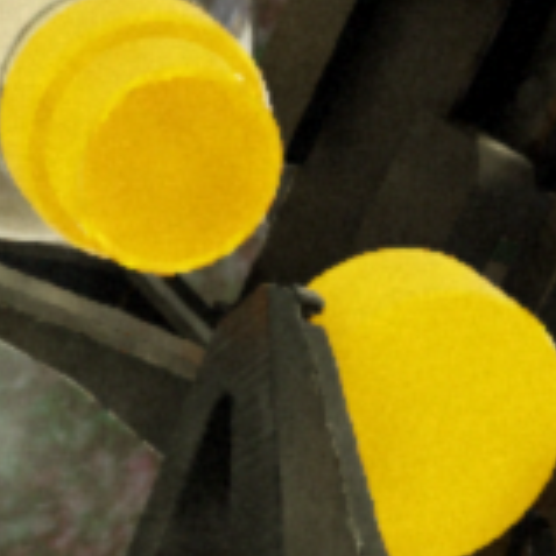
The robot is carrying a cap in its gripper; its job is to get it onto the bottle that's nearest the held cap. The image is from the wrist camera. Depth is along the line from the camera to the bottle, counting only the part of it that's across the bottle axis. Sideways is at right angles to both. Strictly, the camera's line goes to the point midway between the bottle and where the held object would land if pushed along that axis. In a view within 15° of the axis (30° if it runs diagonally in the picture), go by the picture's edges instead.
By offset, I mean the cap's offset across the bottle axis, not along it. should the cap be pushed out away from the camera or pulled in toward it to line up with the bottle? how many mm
pulled in toward the camera, 16.3 mm

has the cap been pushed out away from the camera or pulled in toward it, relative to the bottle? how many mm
pushed out away from the camera, 16.3 mm

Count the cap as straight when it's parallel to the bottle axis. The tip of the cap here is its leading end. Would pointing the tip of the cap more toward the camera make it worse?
No

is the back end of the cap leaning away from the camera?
no
